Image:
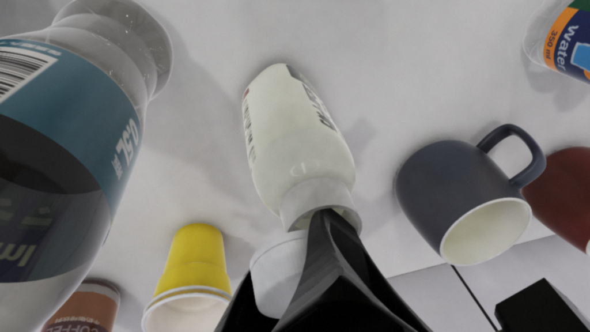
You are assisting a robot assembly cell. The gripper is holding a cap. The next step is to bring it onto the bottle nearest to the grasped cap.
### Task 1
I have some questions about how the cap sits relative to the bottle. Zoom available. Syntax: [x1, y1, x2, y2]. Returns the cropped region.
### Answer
[150, 82, 400, 332]
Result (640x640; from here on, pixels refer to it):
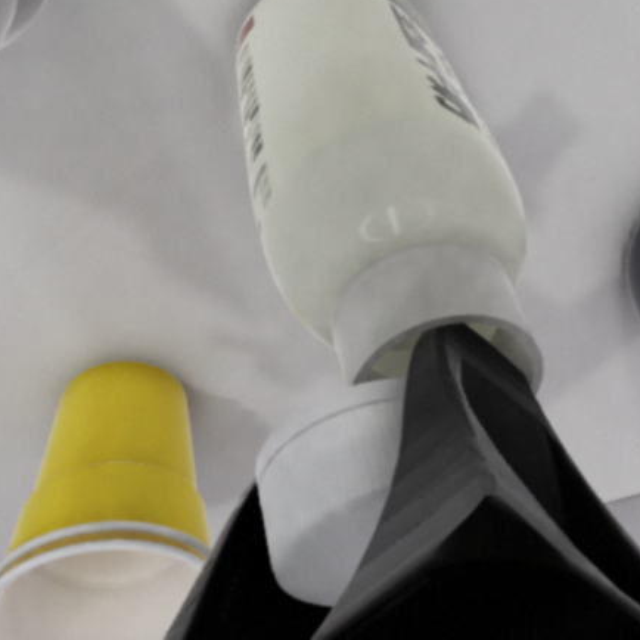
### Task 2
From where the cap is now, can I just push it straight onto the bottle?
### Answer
Not yet. Swing the cap's rear end 2° to the left and 6° toward the viewer, pivoting on its leading end. Shift the cap 15 mm to the right and 7 mm toward the viewer. Then guide it straight on.
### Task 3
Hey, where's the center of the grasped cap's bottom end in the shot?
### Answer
[370, 452]
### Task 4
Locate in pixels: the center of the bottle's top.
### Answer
[447, 389]
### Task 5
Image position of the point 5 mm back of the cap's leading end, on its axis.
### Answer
[377, 478]
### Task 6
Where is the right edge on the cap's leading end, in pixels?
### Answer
[480, 418]
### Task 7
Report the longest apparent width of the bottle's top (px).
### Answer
201
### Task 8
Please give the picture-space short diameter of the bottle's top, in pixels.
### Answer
132
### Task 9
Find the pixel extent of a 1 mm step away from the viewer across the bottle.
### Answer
4.0
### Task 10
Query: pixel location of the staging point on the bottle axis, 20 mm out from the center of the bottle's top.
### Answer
[481, 490]
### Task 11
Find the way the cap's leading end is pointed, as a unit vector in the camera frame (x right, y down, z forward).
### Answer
[-0.23, -0.64, 0.73]
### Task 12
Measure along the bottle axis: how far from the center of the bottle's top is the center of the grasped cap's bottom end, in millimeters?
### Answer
3 mm
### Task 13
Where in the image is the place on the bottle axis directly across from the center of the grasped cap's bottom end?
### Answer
[452, 402]
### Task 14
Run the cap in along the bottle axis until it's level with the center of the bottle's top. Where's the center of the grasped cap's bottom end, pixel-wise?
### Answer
[368, 439]
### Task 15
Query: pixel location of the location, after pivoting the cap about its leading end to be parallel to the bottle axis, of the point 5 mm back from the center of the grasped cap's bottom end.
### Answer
[376, 477]
